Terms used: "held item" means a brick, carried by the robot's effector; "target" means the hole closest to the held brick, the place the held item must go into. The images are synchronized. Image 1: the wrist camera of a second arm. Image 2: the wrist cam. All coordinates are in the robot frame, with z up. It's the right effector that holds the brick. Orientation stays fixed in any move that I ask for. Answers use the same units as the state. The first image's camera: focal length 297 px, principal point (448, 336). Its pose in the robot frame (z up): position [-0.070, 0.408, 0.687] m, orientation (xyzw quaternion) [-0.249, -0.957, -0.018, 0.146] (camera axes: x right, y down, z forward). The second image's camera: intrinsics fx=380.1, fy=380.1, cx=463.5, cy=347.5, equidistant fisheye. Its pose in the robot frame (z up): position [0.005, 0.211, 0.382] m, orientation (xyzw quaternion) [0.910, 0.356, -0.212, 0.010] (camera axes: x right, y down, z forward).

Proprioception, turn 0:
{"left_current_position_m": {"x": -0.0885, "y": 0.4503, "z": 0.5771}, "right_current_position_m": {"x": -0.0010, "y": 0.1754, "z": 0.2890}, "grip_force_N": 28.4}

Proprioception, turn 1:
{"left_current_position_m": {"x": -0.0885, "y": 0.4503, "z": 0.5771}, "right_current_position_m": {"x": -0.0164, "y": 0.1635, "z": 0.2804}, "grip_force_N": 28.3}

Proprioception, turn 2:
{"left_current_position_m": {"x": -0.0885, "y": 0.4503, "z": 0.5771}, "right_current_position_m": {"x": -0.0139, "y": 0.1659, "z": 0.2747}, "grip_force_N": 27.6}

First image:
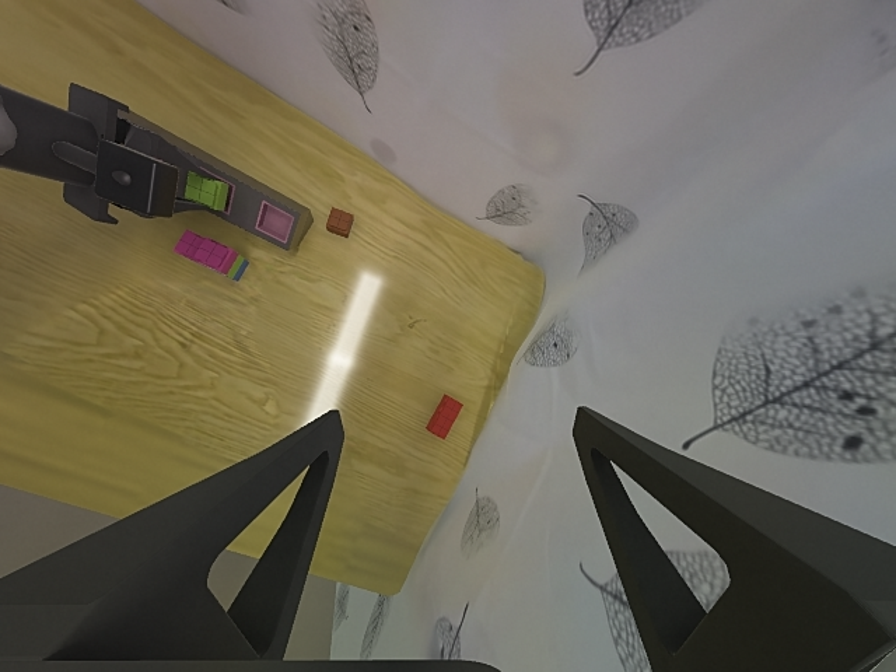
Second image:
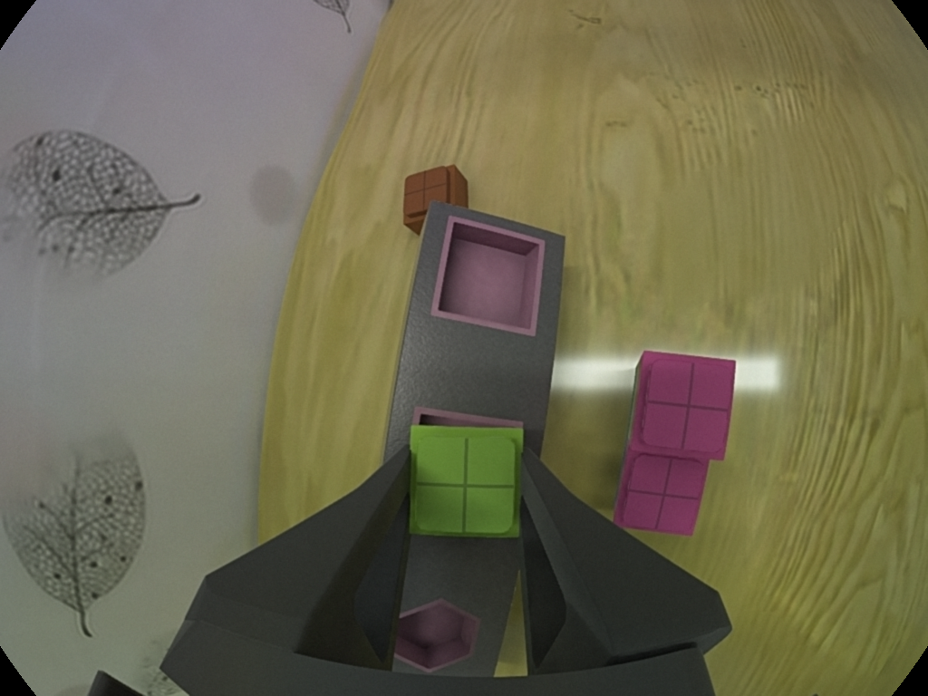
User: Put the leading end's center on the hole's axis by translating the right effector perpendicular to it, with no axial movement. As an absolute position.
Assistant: {"x": -0.0138, "y": 0.1662, "z": 0.2745}
